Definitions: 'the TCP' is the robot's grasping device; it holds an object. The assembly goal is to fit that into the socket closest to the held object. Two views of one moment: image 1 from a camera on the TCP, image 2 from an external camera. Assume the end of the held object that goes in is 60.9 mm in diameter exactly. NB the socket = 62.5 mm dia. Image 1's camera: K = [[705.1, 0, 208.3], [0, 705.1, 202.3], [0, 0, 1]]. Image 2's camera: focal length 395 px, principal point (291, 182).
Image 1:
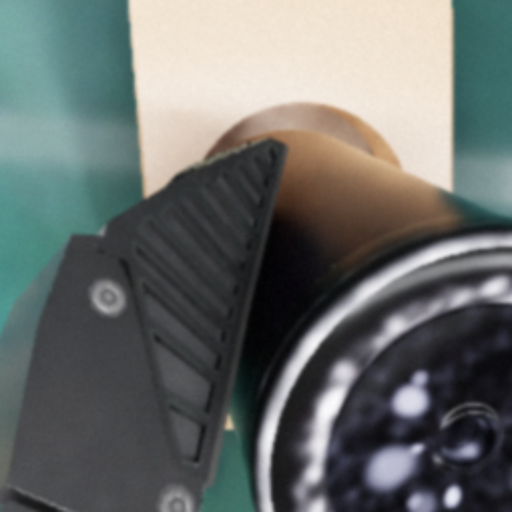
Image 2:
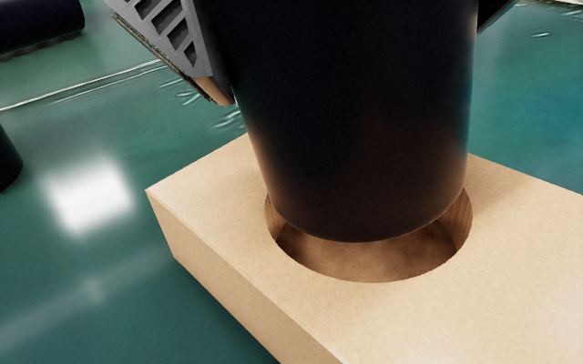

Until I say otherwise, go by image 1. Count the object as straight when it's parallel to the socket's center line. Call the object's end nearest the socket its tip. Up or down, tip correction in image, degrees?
Down 4.7°
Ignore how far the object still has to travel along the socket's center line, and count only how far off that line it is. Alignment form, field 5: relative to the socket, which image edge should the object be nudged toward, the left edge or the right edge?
Right edge
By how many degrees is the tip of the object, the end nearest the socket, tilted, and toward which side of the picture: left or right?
5.3° to the left
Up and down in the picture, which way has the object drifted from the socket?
Down
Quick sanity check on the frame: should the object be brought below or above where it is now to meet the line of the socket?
Above
